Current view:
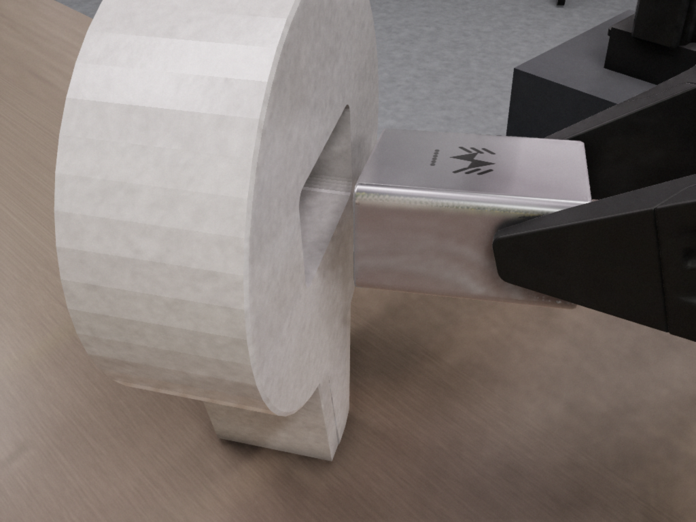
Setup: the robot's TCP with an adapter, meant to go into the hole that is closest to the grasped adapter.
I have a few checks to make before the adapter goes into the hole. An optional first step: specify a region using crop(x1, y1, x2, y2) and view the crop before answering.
crop(230, 20, 600, 390)
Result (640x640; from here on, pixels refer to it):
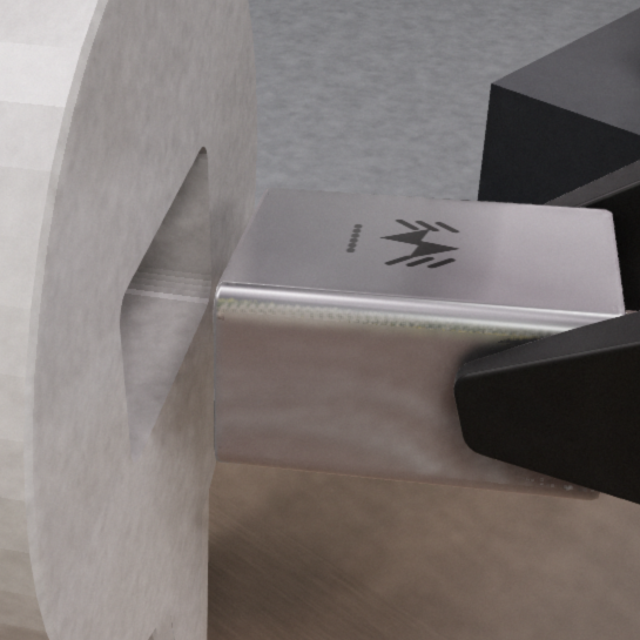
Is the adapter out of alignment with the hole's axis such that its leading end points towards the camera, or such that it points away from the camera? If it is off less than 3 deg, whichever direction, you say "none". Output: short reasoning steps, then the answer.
If it were straight, the adapter would be seen about 79° from end-on
It's seen about 80° from end-on
Its back end leans 80 - 79 = 1° away from the camera, so its leading end points towards the camera
Answer: none
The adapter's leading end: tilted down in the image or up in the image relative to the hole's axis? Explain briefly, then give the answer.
Leading end at [240, 317]
30 mm back along its center line: [448, 334]
If it were straight, that would be at [446, 344]
The difference has a component of 10.0 px up in the image
At about 7.08 px/mm, that's 10.0 / 7.08 = 1.4 mm
Its back end leans asin(1.4 / 30) = 3° that way, so its leading end points down in the image
Answer: Down
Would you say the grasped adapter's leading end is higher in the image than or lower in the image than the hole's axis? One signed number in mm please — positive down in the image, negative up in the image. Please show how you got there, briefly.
Leading end at [240, 317], hole at [171, 299]
Gap along the axis ≈ 10.0 mm
Pushed straight in, it lands at [174, 309]
Its miss has a component of 8.9 px down in the image
Scale that way ≈ 6.84 px/mm
Offset = 8.9 / 6.84 = 1.3 mm
Answer: 1.3
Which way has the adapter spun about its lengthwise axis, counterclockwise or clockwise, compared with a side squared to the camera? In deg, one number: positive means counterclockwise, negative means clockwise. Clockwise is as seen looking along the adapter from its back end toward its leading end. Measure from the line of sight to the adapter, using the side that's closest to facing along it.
26
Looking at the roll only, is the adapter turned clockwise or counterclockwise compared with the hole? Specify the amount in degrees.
11 deg clockwise
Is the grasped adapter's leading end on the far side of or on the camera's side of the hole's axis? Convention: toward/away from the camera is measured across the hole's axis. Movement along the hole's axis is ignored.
Far side
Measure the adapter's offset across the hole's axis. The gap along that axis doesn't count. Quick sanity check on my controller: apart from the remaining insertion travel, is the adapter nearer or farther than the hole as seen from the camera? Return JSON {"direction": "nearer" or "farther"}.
{"direction": "farther"}
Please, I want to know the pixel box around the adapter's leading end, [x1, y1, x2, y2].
[209, 180, 266, 471]
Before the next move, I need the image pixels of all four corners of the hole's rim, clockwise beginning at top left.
[206, 136], [212, 294], [132, 473], [117, 305]
